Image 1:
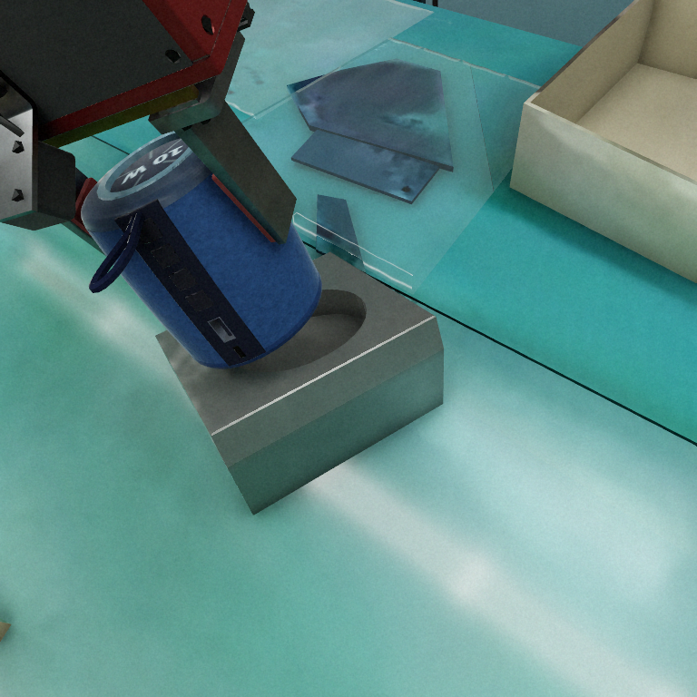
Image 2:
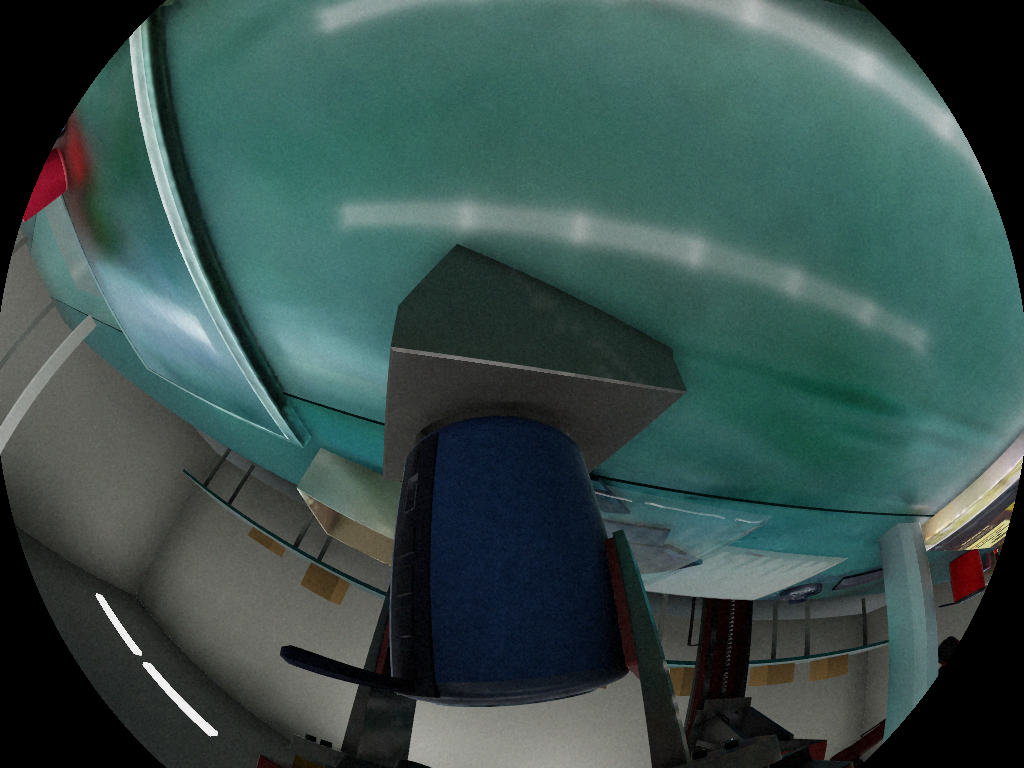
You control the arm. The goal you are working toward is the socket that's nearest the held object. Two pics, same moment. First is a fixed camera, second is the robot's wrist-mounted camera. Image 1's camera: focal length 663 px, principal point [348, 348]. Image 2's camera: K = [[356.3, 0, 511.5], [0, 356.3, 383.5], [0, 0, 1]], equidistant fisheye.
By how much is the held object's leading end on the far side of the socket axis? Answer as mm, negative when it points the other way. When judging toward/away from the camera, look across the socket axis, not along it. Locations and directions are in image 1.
-8.8
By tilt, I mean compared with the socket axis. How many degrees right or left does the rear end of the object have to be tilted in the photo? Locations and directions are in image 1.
11° right.
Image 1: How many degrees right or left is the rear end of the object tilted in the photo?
11° left.
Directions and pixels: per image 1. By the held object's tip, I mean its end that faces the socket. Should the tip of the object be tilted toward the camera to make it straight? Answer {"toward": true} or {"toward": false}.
{"toward": true}
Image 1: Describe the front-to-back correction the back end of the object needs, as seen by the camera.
Leaning away from the camera
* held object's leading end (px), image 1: [256, 314]
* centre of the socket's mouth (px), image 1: [296, 327]
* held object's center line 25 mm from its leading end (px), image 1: [229, 276]
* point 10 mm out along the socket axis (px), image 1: [290, 311]
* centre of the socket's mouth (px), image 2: [491, 450]
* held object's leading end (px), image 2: [494, 473]
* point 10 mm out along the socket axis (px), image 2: [493, 469]
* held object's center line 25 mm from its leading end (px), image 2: [498, 528]
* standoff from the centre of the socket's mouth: 19.7 mm
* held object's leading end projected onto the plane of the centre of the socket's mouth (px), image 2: [491, 432]
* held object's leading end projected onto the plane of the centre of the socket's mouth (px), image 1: [269, 346]
